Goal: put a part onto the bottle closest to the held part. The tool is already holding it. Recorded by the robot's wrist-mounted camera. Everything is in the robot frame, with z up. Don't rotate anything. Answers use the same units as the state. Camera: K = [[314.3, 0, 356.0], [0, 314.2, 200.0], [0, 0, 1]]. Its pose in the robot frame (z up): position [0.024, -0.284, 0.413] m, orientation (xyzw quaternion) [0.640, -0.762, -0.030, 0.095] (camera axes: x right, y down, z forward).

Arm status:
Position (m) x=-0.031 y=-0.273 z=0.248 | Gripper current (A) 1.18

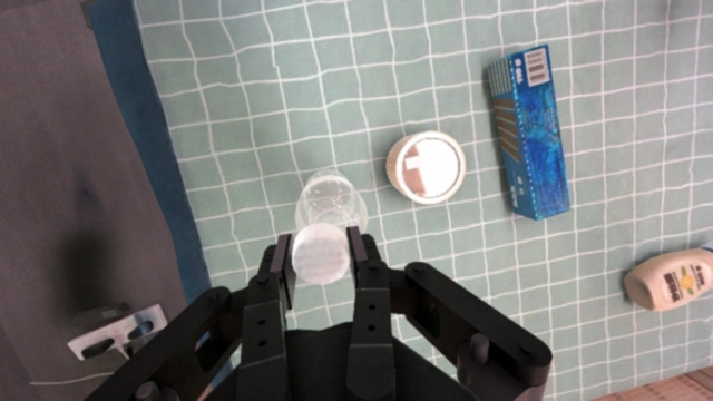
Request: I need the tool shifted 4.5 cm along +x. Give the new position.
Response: x=0.014 y=-0.273 z=0.248
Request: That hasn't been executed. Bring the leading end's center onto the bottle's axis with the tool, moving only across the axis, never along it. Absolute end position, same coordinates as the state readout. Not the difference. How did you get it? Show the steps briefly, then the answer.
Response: Now at x=-0.031 y=-0.273 z=0.248
Move by x=-0.004 y=-0.008 z=0.000
x: -0.031 - 0.004 = -0.035
y: -0.273 - 0.008 = -0.281
z: 0.248 + 0.000 = 0.248
=> x=-0.035 y=-0.281 z=0.248
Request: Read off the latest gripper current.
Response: 1.18 A
